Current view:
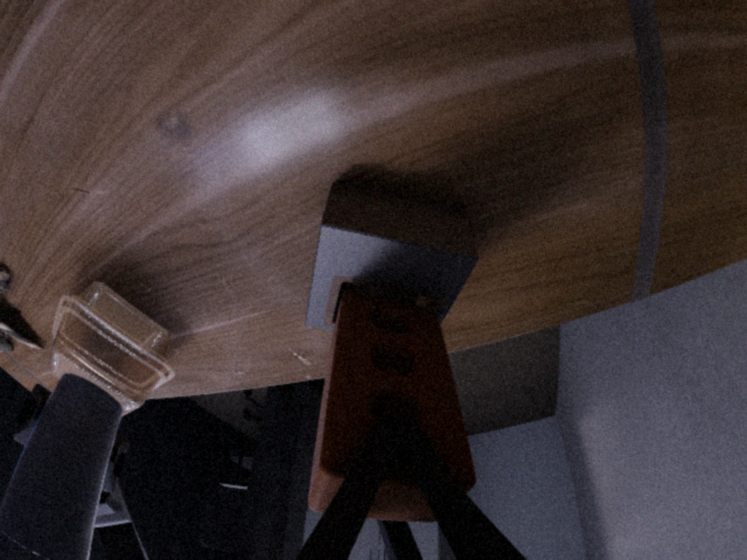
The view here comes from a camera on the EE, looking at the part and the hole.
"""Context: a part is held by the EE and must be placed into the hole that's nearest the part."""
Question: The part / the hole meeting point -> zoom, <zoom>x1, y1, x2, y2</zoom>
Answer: <zoom>150, 190, 510, 550</zoom>
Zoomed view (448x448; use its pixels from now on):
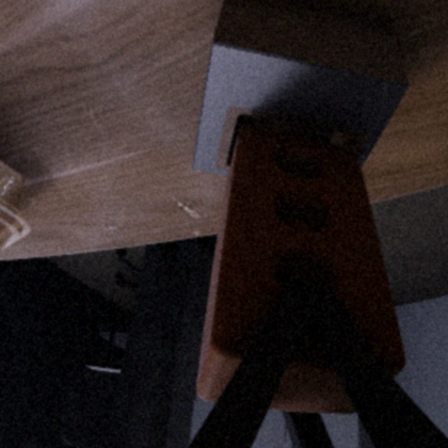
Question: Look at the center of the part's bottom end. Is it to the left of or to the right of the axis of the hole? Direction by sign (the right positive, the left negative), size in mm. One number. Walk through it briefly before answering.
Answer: Leading end at (289, 166), hole at (289, 152)
Gap along the axis ≈ 7.4 mm
Pushed straight in, it lands at (290, 154)
Its miss has a component of 1.2 px to the right
Scale that way ≈ 2.09 px/mm
Offset = 1.2 / 2.09 = 0.6 mm
Answer: +0.6
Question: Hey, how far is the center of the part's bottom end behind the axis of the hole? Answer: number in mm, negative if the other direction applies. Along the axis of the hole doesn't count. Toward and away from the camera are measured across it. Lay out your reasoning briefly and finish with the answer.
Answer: Leading end at (289, 166), hole at (289, 152)
Gap along the axis ≈ 7.4 mm
Pushed straight in, it lands at (290, 154)
Its miss has a component of 2.3 px away from the viewer
Scale that way ≈ 1.37 px/mm
Offset = 2.3 / 1.37 = 1.7 mm
Answer: +1.7
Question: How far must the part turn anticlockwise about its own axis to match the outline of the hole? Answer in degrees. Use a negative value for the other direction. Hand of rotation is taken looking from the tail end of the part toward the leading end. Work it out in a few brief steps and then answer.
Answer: Across its leading end, its midline runs from (234, 154) to (342, 177)
Matched to the hole, that would run from (234, 155) to (342, 176)
So it's rolled about 1° clockwise
Answer: +1
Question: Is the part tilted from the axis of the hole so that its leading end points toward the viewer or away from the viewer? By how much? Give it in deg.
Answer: 14° away
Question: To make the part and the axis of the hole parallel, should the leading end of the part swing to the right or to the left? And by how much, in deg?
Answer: 2° right
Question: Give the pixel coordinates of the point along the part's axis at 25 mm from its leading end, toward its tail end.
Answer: (291, 201)
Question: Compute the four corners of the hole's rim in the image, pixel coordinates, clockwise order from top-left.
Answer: (238, 112), (358, 136), (331, 184), (225, 166)
